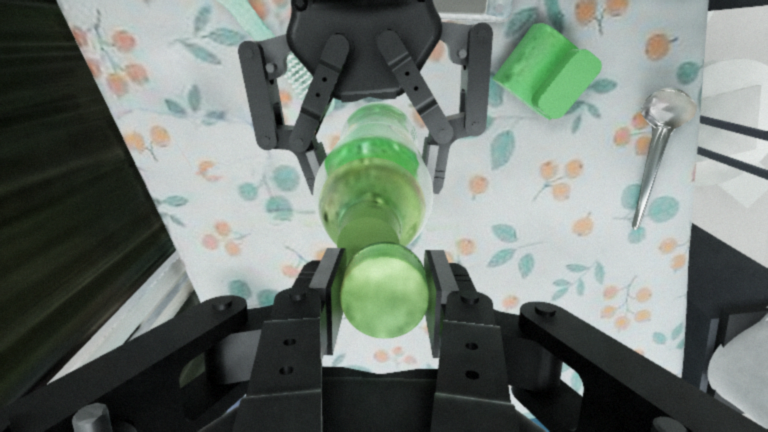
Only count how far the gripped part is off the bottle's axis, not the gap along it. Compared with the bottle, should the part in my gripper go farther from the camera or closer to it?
It should go closer to the camera.

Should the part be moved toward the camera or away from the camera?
toward the camera

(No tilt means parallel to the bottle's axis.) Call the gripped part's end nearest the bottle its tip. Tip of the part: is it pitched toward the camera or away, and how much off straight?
Away, 10°

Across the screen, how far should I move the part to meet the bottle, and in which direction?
7.3 mm to the left
